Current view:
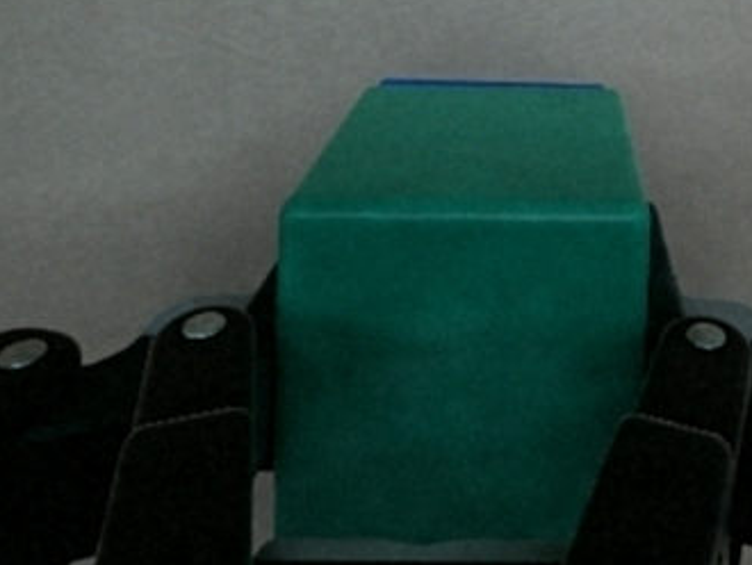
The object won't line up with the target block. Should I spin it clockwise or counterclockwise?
Spin it 2° clockwise.

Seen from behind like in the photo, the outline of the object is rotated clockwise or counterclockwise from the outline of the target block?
counterclockwise

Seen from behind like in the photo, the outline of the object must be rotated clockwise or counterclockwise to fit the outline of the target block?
clockwise

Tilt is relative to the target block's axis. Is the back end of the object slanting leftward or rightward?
It slants leftward.

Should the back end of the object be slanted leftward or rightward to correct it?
It should be slanted rightward.

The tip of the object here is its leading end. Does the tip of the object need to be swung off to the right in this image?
No.

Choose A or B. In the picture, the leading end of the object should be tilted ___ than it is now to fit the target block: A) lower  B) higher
A
